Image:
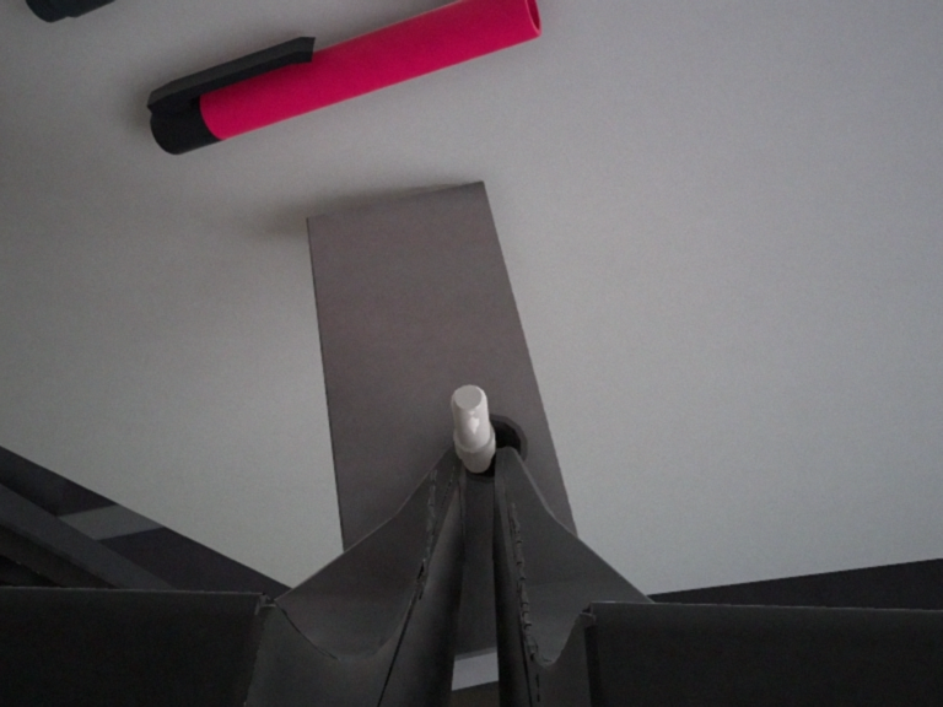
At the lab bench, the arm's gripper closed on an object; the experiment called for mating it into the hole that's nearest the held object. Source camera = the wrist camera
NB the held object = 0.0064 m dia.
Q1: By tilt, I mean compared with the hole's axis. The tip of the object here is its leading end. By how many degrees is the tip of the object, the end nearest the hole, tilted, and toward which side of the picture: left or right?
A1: 2° to the left
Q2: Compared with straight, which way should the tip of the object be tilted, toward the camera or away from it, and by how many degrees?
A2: Toward the camera, 2°
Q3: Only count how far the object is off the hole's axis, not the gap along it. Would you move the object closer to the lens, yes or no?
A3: No
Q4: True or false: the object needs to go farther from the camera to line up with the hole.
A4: True
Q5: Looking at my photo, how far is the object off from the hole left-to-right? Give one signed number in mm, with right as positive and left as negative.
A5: -2.5 mm
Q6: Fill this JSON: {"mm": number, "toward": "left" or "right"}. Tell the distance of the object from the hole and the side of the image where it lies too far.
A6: {"mm": 2.5, "toward": "left"}
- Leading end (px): (477, 460)
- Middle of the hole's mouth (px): (489, 447)
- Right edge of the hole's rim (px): (521, 441)
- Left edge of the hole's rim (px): (458, 454)
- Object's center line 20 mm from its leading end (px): (469, 403)
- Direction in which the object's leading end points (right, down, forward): [0.07, 0.52, 0.85]
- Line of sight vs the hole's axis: 27°
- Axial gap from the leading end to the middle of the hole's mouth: 1.30 cm
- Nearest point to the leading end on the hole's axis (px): (483, 413)
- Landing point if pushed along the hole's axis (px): (484, 492)
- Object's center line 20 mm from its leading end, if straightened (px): (464, 401)
